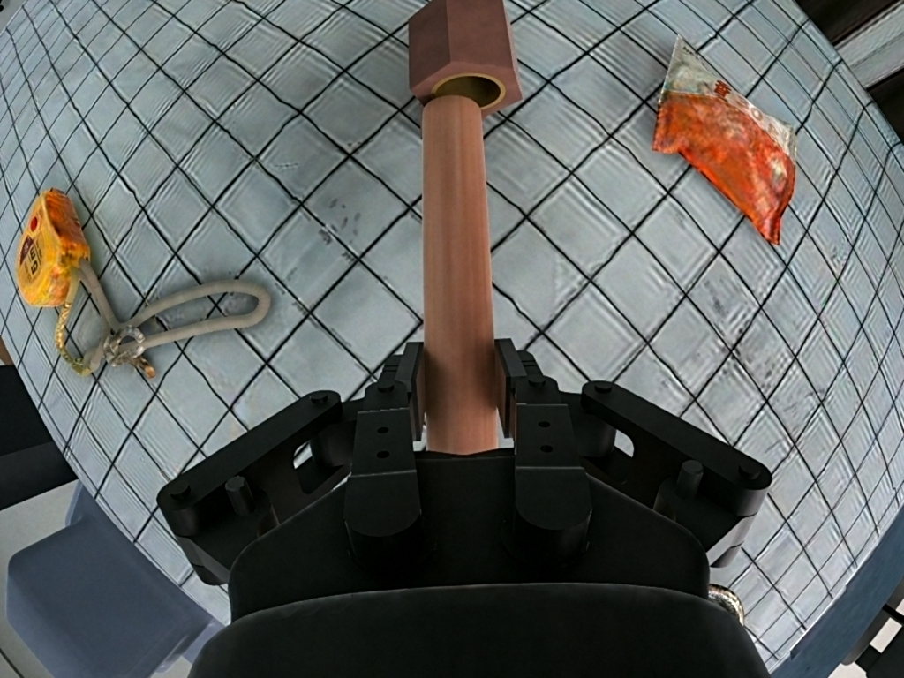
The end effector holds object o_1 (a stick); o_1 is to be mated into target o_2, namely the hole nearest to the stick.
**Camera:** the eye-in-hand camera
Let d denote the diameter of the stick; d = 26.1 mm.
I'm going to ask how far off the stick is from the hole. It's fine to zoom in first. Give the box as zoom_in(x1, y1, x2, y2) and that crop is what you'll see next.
zoom_in(350, 10, 650, 310)
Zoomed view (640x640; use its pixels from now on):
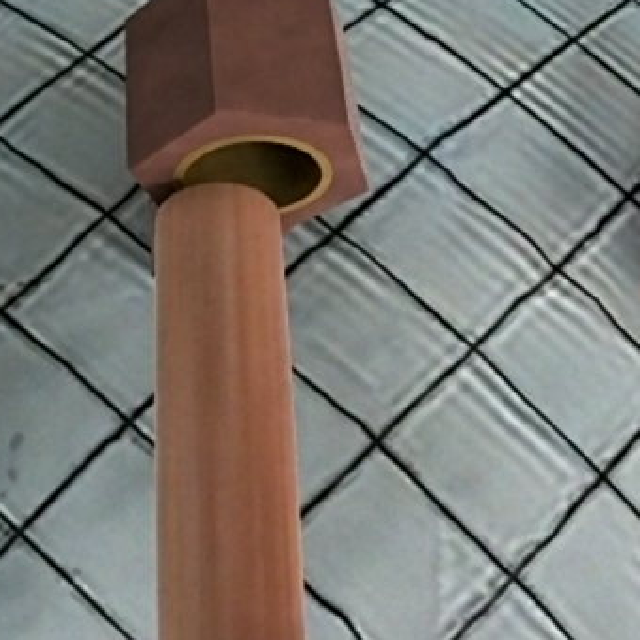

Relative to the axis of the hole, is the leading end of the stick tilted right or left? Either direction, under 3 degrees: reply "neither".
neither

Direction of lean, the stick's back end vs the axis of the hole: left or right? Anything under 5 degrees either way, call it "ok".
ok

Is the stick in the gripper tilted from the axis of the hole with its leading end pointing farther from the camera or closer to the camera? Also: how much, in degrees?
farther, 8 degrees

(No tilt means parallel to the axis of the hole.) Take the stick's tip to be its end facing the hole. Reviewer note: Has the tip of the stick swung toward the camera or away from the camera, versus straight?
The tip has swung 8° away from the camera.

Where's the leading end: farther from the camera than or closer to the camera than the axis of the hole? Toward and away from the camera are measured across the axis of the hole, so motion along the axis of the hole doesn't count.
farther

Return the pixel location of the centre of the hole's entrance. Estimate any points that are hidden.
[252, 179]

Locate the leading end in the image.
[217, 217]

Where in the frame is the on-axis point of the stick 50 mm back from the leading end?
[224, 424]

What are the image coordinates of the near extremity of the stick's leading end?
[213, 178]

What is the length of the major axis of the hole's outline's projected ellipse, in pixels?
139 px

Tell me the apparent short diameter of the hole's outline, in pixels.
71 px

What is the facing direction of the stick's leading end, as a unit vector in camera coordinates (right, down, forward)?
[-0.03, -0.99, 0.12]

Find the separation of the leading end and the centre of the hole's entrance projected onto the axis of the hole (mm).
5.0 mm

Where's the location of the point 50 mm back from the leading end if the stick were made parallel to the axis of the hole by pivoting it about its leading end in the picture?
[231, 437]

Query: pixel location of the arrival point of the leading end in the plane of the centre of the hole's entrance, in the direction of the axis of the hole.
[216, 198]
